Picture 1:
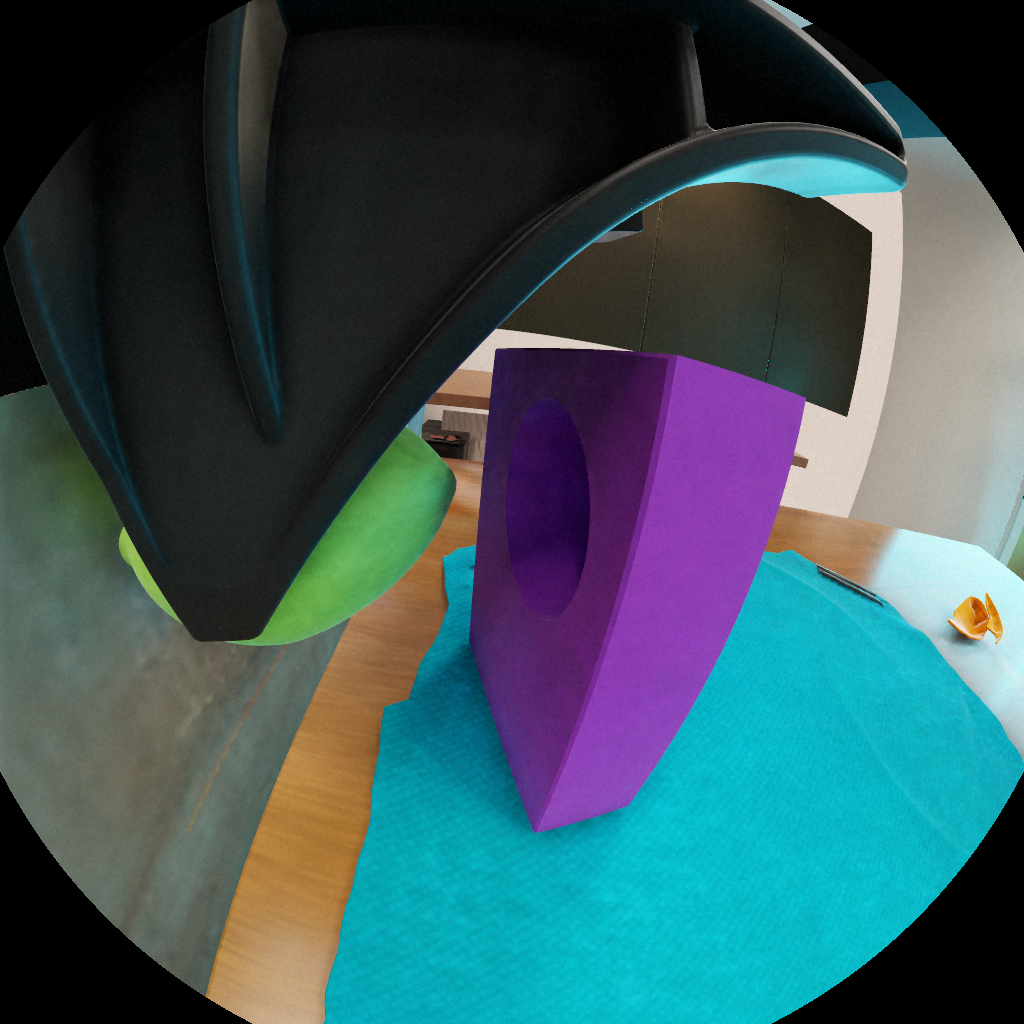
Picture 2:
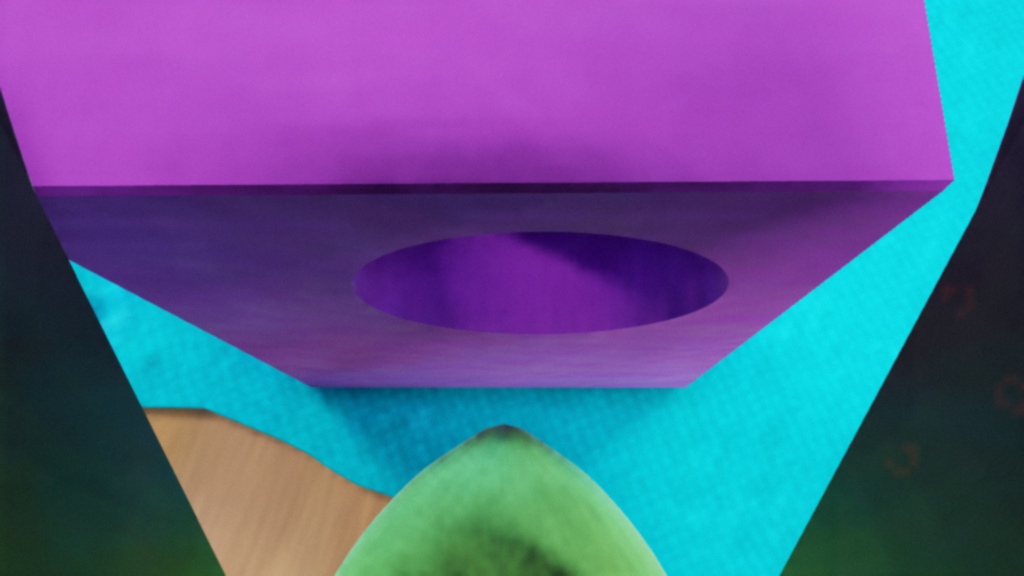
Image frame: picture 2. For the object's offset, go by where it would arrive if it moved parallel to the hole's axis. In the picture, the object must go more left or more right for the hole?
More right
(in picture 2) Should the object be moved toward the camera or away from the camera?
away from the camera
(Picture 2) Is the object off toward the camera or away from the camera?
toward the camera
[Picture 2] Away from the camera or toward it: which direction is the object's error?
Toward the camera.
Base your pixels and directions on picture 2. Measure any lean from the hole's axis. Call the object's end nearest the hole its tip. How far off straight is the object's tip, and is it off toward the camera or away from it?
11.1°, toward the camera
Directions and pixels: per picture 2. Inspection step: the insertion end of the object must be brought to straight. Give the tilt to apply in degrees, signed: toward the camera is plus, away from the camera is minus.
-11.1°
